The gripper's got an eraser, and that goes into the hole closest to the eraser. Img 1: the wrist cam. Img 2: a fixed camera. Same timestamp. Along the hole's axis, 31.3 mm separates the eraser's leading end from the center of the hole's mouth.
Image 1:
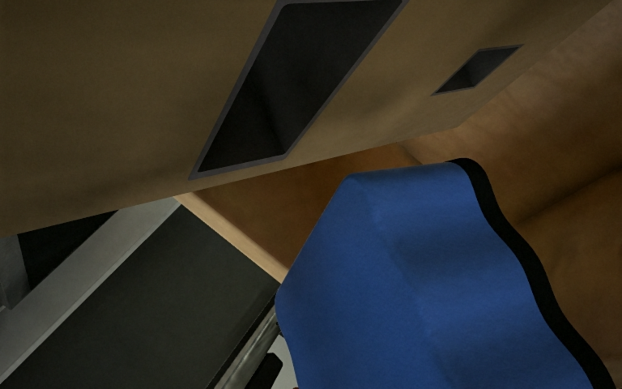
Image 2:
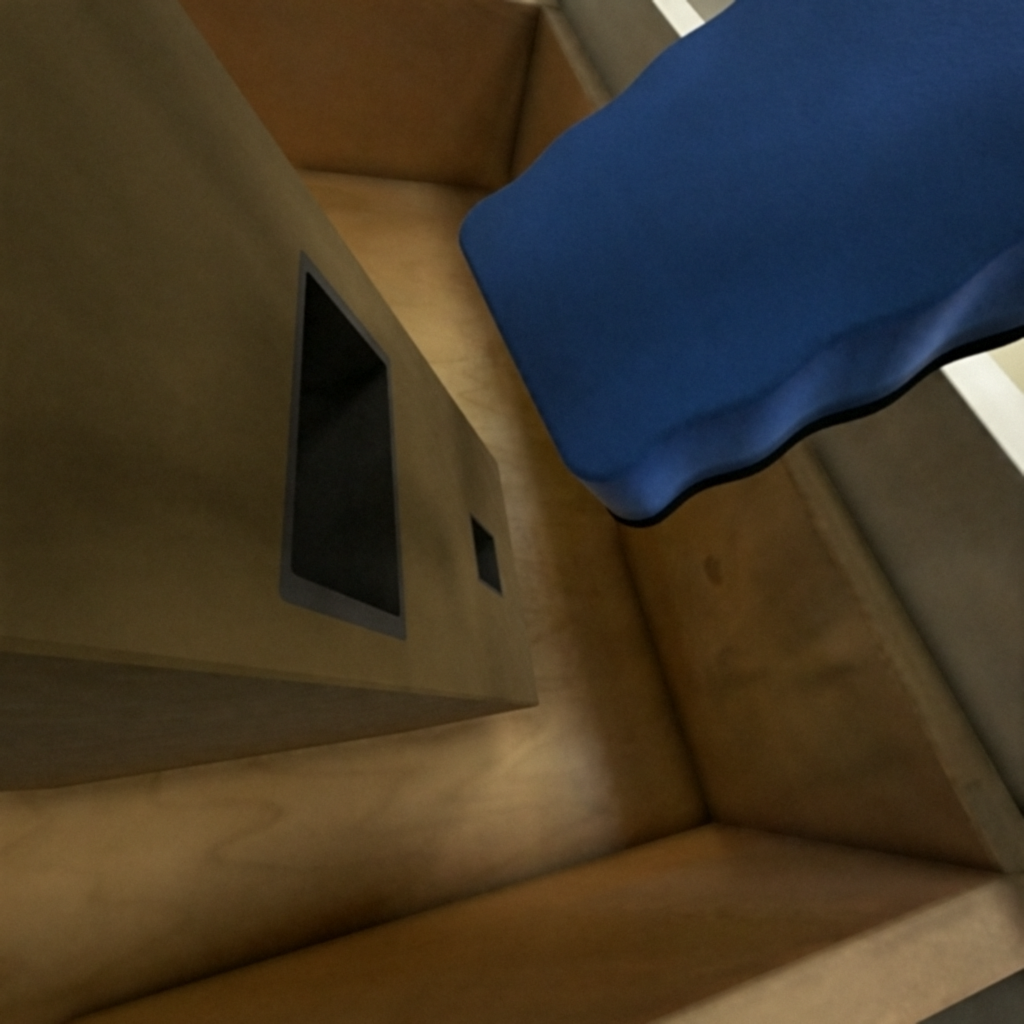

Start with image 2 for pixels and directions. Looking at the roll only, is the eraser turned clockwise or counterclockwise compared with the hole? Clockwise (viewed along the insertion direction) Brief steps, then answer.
Across its leading end, its midline runs from [483, 281] to [595, 511]
Matched to the hole, that would run from [488, 288] to [591, 507]
So it's rolled about 4° counterclockwise
Final answer: Counterclockwise
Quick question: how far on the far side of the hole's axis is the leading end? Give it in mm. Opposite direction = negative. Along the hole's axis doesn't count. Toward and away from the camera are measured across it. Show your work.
Image 2: leading end at [531, 380], hole at [352, 439]
Image 1: leading end at [352, 233], hole at [284, 99]
Let g be the gap along the axis, d the offset away from image 2's camera, and s the offset downward in image 2
s ≈ 0.5 mm
In image 2 it looks 28.1 mm out along the axis: 0.89 g + 0.45 d = 28.1
In image 1 it looks 0.4 mm across the axis (right is positive): 1.0 d + 0.08 s = 0.4
Solving: g = 31.4 mm, d = 0.4 mm
Final answer: 0.4
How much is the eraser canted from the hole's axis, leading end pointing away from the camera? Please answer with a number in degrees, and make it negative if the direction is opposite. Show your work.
If it were straight, the eraser would be seen about 85° from end-on
It's seen about 83° from end-on
Its back end leans 85 - 83 = 2° closer to the camera, so its leading end points farther from the camera
Final answer: 2
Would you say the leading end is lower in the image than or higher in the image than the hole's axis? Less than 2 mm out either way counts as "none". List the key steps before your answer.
Leading end at [531, 380], hole at [352, 439]
Gap along the axis ≈ 31.3 mm
Pushed straight in, it lands at [354, 442]
Its miss has a component of 2.8 px down in the image
Scale that way ≈ 6.19 px/mm
Offset = 2.8 / 6.19 = 0.5 mm
Final answer: none
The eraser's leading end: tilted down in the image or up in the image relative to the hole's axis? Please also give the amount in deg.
14° down
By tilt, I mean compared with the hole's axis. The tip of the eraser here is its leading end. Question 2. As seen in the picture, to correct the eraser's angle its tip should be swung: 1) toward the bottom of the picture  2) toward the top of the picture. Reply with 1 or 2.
2
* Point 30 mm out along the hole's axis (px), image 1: [348, 227]
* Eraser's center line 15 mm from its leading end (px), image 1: [383, 304]
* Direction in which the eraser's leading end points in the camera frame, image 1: [-0.33, -0.82, 0.47]
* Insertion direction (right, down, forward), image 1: [-0.42, -0.87, 0.25]
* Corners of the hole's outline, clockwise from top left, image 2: [306, 267], [386, 365], [400, 617], [289, 576]
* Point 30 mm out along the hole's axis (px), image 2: [522, 380]
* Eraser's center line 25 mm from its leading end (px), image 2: [684, 280]
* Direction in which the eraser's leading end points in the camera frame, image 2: [-0.83, 0.47, 0.29]
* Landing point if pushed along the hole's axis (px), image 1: [286, 99]
